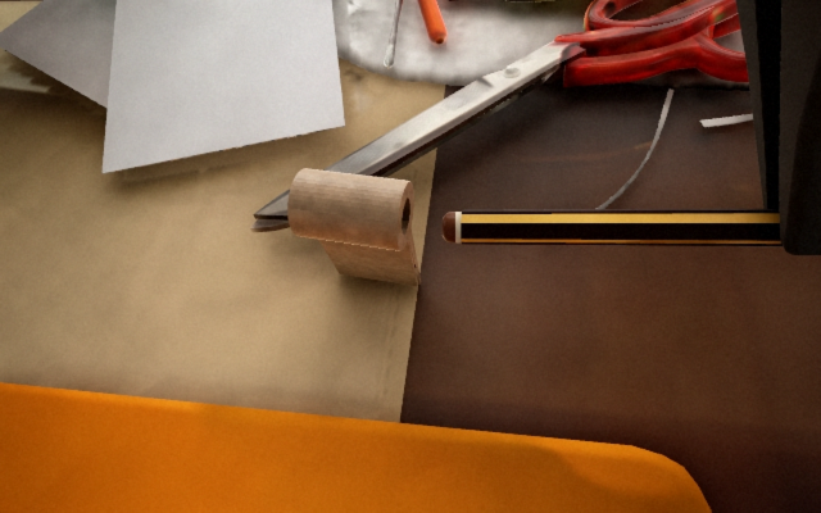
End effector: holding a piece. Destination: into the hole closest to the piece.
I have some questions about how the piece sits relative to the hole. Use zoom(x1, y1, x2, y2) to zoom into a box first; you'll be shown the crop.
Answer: zoom(350, 100, 610, 360)
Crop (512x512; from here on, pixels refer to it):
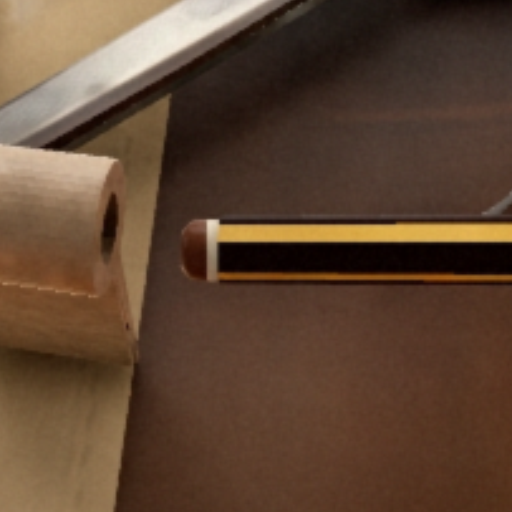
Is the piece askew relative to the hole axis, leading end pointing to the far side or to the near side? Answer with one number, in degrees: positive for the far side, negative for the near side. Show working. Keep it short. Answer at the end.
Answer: If it were straight, the piece would be seen about 82° from end-on
It's seen about 85° from end-on
Its back end leans 85 - 82 = 3° to the far side, so its leading end points to the near side
Answer: -3
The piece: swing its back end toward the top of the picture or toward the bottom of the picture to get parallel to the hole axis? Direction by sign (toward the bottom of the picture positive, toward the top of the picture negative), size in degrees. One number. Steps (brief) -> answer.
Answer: Leading end at [182, 250]
30 mm back along its center line: [471, 251]
If it were straight, that would be at [470, 289]
The difference has a component of 38.5 px toward the top of the picture
At about 9.75 px/mm, that's 38.5 / 9.75 = 3.9 mm
Its back end leans asin(3.9 / 30) = 7° that way, so its leading end points toward the bottom of the picture
Answer: 7
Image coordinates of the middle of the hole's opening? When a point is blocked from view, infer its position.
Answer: [109, 229]
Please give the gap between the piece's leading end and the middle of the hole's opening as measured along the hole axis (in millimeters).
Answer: 8.6 mm
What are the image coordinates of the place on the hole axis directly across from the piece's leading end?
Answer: [185, 239]
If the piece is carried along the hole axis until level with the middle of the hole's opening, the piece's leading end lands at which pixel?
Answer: [105, 239]
